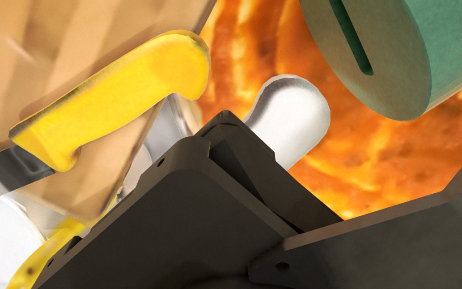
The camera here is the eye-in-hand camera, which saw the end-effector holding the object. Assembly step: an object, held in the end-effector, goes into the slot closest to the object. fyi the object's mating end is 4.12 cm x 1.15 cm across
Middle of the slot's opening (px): [351, 37]
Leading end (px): [320, 91]
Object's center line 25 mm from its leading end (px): [279, 124]
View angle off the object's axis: 89.0°
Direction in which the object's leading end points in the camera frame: [0.74, -0.62, -0.26]
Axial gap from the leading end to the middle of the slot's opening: 25.9 mm
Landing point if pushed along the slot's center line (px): [365, 62]
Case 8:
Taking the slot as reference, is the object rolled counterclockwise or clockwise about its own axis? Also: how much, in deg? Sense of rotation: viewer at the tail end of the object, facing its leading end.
Counterclockwise, 0.9°
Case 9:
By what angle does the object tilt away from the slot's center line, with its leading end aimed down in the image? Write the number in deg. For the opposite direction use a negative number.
-6.9
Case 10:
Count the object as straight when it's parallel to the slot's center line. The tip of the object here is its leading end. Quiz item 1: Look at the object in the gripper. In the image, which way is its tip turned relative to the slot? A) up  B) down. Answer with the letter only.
A
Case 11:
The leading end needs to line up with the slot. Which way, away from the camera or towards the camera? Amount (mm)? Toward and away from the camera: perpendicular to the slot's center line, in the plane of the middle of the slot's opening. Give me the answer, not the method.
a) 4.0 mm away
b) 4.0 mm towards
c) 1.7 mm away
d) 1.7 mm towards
d
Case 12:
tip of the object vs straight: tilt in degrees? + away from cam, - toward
-14.6°
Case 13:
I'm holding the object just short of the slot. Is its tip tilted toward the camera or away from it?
Toward the camera.
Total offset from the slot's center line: 13.6 mm
